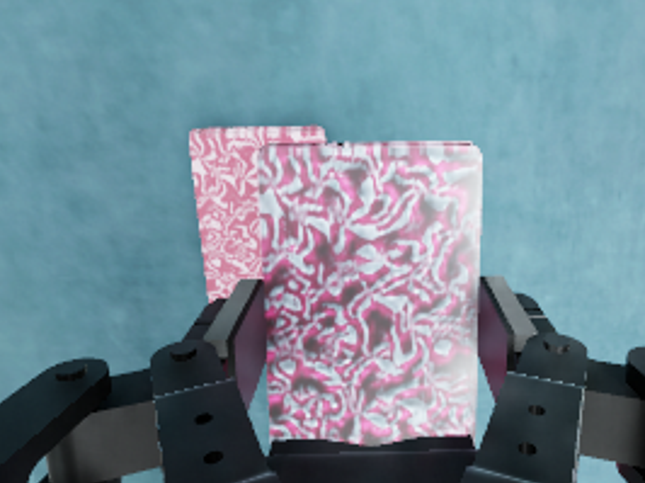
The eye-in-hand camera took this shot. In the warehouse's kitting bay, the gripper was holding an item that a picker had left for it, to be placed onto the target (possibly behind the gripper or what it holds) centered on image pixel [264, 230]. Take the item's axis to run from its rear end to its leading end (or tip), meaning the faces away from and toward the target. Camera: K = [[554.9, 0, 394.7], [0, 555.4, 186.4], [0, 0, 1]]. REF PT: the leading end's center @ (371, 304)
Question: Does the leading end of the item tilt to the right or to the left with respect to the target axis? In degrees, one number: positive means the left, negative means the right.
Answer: -2
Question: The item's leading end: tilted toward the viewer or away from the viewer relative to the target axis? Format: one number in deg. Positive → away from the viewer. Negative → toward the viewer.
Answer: 7
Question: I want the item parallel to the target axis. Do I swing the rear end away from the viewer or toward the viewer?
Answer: Away
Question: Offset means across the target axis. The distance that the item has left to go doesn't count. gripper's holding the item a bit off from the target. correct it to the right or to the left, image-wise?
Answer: to the left
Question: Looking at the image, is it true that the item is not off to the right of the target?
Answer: No
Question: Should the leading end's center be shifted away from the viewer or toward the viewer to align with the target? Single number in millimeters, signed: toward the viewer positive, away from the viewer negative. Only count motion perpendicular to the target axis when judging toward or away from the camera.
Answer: -30
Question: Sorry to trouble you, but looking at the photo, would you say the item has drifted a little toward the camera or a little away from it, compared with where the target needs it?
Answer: toward
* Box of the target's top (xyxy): [186, 129, 334, 320]
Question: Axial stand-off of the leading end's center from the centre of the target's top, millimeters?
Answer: Hard to tell at this size: about 85 to 112 mm. A closer look would settle it.
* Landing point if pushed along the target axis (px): (373, 195)
